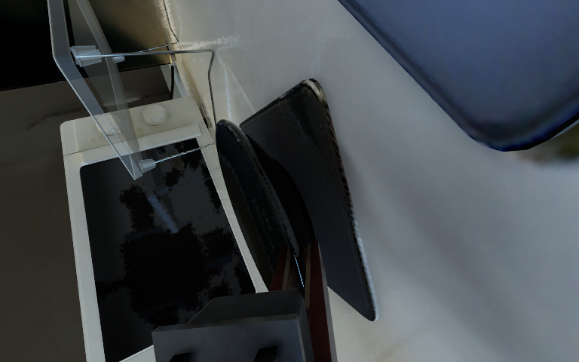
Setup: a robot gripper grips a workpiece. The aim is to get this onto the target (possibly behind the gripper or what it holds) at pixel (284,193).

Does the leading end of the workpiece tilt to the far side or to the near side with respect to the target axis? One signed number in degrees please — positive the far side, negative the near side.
0.1
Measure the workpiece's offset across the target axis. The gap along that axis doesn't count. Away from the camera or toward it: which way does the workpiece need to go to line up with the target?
away
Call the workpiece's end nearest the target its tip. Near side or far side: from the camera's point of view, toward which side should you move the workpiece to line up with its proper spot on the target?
Far side
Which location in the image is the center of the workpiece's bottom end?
(286, 211)
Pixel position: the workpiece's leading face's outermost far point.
(273, 214)
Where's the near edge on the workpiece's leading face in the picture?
(306, 206)
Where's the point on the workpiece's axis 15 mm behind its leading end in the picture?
(268, 218)
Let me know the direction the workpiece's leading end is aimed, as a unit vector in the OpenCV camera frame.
[0.88, -0.33, 0.34]
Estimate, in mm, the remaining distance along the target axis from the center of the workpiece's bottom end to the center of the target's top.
12.1 mm
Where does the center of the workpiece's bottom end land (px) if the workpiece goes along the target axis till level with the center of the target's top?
(300, 205)
